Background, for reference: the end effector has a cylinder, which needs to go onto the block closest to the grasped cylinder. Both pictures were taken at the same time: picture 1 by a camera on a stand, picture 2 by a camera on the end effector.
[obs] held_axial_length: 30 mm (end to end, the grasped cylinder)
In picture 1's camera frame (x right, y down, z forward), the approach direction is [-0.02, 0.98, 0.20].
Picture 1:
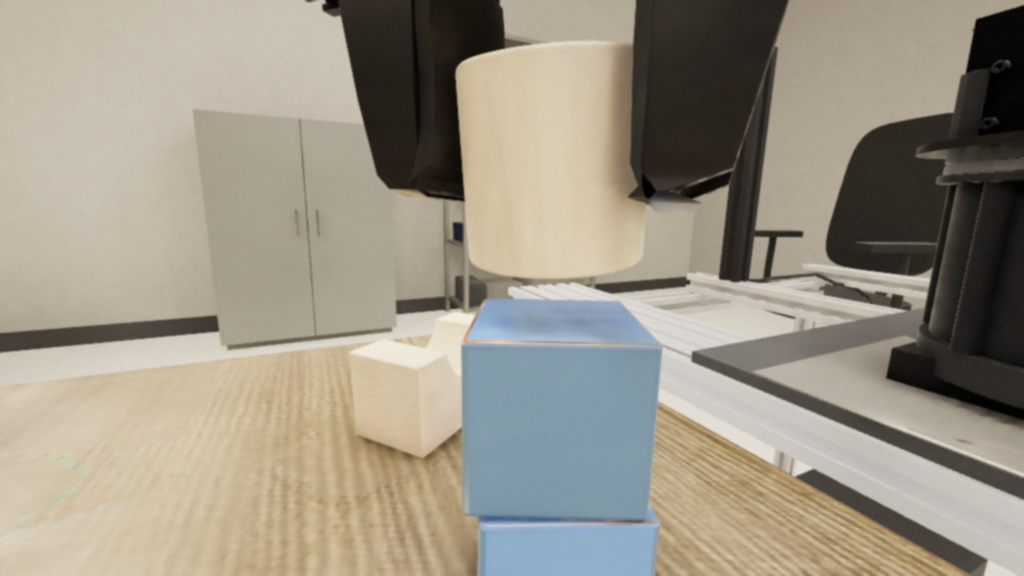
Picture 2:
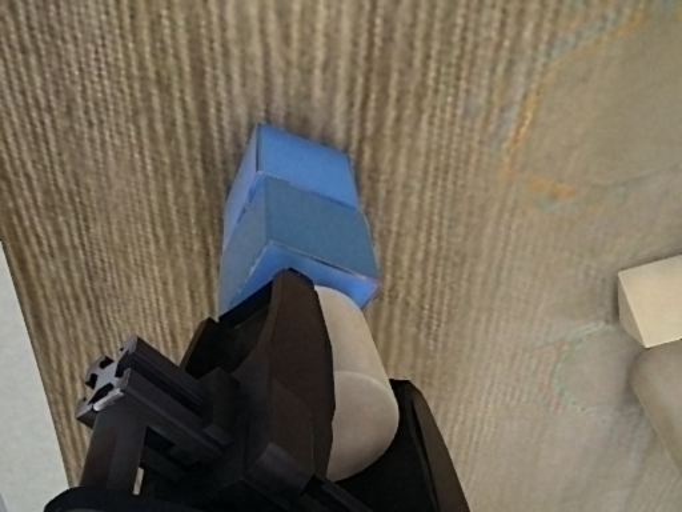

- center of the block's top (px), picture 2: (297, 307)
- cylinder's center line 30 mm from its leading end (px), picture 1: (552, 61)
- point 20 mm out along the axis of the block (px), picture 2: (302, 366)
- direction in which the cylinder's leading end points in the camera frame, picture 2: [-0.20, -0.51, 0.84]
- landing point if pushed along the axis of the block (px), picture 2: (300, 307)
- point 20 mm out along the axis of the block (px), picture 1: (559, 202)
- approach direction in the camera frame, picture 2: [-0.09, -0.59, 0.80]
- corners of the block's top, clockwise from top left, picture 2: (268, 238), (383, 283), (323, 366), (214, 330)
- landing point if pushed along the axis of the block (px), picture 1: (552, 317)
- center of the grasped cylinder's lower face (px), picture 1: (554, 254)
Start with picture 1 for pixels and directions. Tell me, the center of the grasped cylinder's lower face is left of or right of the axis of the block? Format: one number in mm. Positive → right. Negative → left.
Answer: -0.6
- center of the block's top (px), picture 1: (555, 316)
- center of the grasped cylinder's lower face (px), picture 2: (303, 339)
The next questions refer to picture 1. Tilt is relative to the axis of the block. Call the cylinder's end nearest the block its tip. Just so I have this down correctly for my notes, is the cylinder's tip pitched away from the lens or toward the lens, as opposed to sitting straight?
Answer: Away
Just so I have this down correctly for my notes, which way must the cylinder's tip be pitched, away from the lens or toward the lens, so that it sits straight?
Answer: Toward
